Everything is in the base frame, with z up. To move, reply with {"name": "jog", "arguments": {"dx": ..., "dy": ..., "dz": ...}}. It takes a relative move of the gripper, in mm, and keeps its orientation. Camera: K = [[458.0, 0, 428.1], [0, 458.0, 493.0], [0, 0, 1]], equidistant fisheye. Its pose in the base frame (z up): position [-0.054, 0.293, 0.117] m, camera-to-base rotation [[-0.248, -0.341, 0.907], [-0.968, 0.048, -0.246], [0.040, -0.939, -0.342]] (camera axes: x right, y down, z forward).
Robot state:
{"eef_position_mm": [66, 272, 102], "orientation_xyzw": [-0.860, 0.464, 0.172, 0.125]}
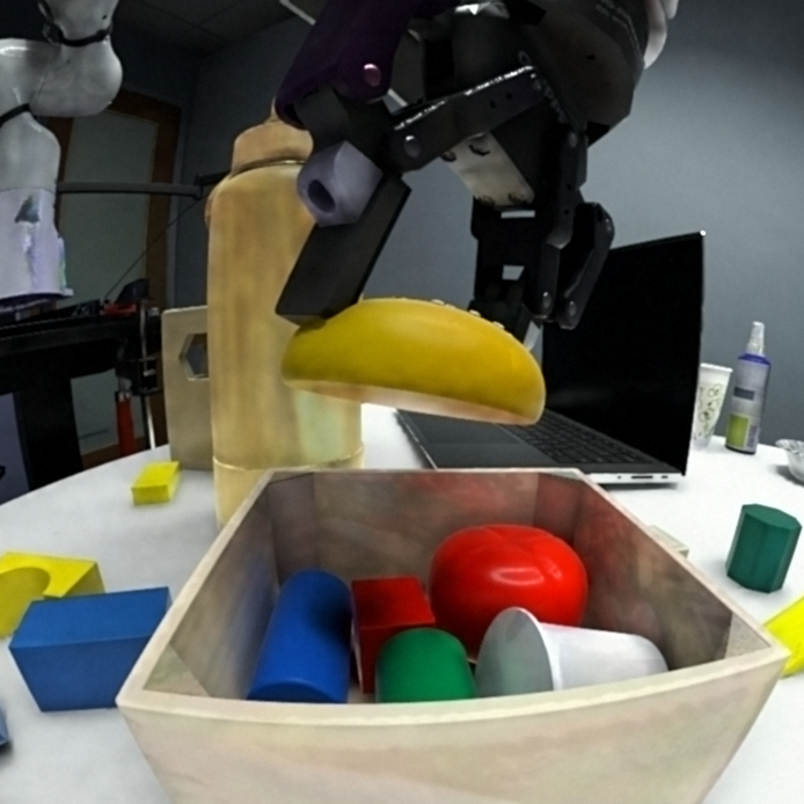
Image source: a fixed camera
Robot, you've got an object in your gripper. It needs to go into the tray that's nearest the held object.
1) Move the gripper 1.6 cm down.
{"name": "jog", "arguments": {"dx": 0, "dy": 0, "dz": -16}}

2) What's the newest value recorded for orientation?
[-0.860, 0.464, 0.172, 0.125]
